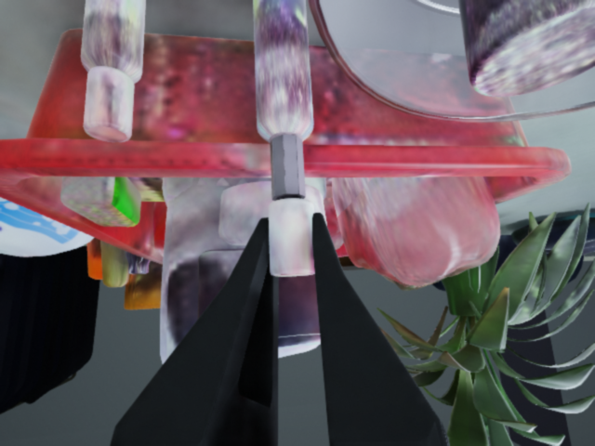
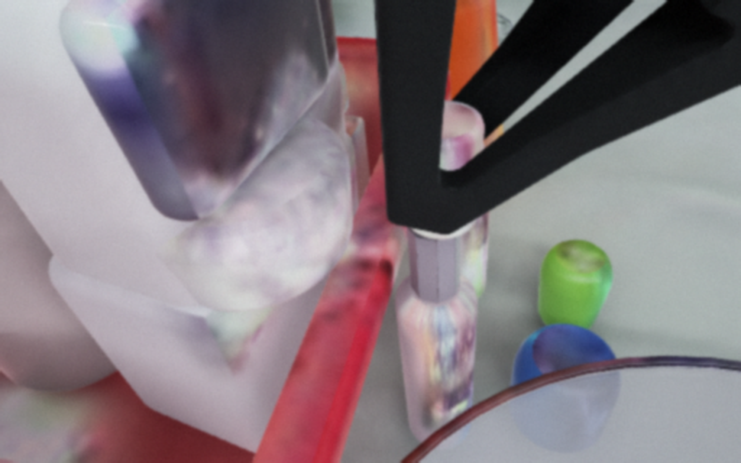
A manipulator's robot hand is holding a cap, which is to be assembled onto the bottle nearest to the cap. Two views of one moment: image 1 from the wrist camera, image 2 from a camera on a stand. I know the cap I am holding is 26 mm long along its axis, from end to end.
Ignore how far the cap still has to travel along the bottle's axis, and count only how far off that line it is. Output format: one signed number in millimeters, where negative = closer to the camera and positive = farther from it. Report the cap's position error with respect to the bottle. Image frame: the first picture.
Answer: -2

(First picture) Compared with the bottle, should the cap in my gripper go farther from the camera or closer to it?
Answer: It should go farther from the camera.

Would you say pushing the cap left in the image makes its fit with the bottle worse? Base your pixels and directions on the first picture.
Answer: No

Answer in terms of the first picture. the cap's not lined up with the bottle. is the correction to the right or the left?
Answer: to the left

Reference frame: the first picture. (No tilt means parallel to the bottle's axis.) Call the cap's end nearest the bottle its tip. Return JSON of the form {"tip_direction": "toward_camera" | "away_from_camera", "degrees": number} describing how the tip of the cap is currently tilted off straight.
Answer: {"tip_direction": "away_from_camera", "degrees": 2}

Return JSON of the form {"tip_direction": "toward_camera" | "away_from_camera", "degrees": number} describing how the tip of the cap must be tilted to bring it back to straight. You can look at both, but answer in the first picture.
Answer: {"tip_direction": "toward_camera", "degrees": 2}

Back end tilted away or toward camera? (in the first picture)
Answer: toward
